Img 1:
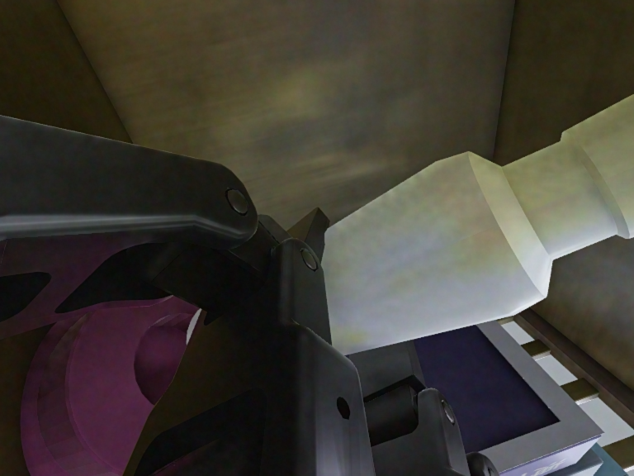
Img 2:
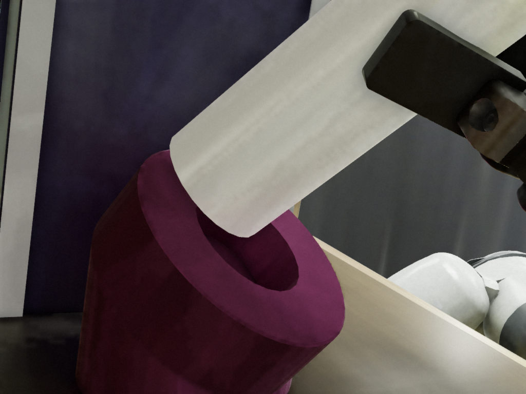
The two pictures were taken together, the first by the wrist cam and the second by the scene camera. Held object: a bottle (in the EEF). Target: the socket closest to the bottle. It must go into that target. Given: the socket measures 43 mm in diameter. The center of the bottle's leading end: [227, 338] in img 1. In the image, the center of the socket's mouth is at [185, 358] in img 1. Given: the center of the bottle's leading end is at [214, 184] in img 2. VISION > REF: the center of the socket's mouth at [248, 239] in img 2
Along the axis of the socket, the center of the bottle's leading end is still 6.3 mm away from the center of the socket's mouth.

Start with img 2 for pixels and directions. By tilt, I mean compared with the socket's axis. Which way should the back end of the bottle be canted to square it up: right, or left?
It should be canted left.
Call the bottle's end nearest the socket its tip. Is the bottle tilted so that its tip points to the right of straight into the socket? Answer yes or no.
no
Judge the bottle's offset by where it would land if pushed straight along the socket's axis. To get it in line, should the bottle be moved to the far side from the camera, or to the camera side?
To the camera side, 1.1 mm.
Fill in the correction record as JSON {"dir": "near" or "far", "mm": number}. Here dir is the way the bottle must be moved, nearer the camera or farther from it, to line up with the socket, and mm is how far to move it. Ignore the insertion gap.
{"dir": "near", "mm": 1.1}
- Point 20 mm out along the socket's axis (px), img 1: [212, 345]
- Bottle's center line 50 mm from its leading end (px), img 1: [290, 312]
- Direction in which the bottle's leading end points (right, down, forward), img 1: [-0.69, 0.42, 0.59]
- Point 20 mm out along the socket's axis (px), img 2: [286, 198]
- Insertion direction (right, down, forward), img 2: [-0.61, 0.68, 0.40]
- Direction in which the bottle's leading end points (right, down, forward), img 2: [-0.74, 0.56, 0.37]
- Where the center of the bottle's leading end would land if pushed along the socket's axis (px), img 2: [203, 197]
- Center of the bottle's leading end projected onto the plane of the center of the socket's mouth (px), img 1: [220, 341]
